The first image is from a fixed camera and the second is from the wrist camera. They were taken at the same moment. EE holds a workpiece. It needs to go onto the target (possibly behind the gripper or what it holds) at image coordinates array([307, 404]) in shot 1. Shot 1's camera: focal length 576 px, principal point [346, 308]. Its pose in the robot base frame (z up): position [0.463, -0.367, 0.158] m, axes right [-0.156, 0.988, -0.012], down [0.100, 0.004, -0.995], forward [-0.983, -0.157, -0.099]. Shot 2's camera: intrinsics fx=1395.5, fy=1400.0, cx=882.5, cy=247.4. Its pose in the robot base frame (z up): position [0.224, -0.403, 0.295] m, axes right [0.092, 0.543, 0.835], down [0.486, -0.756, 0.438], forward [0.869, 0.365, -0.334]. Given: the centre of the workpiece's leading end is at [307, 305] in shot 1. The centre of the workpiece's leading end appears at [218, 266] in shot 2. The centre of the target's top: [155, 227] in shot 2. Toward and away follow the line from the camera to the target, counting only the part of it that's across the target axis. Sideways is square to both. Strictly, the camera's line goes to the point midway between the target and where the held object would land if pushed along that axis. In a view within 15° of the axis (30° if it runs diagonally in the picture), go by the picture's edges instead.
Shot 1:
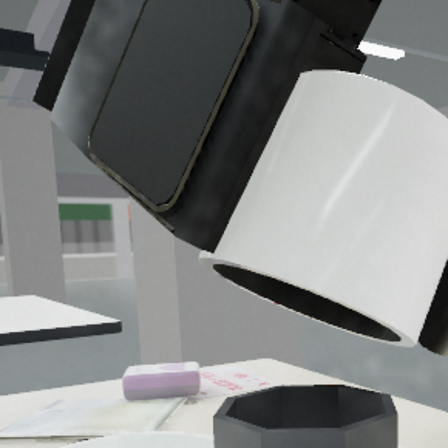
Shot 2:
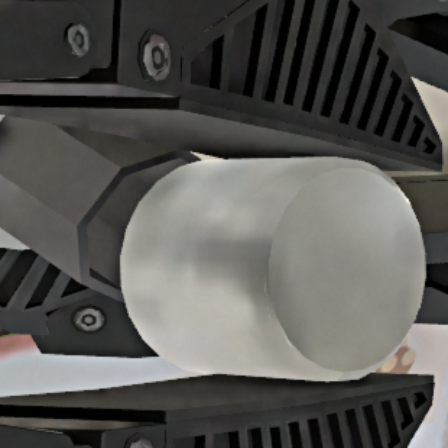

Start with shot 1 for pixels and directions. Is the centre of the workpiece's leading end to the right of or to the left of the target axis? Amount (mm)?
0 mm
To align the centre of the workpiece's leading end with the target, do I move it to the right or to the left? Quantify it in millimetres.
0 mm
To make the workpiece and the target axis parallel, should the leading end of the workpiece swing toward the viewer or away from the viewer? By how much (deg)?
12 degrees away
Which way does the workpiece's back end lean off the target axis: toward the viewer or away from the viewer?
away
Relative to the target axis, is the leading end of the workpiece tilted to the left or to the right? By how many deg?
22 degrees left
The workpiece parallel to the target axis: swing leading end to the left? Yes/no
no
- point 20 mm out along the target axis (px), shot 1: [304, 255]
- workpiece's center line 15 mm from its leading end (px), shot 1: [347, 203]
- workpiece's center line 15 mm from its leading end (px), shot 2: [294, 268]
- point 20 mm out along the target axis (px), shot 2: [249, 289]
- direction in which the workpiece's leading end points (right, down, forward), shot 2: [-0.90, -0.01, 0.43]
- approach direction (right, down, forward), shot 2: [-0.83, -0.44, 0.33]
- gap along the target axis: 13 mm
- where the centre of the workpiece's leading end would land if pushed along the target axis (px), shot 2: [155, 225]
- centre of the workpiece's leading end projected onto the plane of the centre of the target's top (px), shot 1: [309, 404]
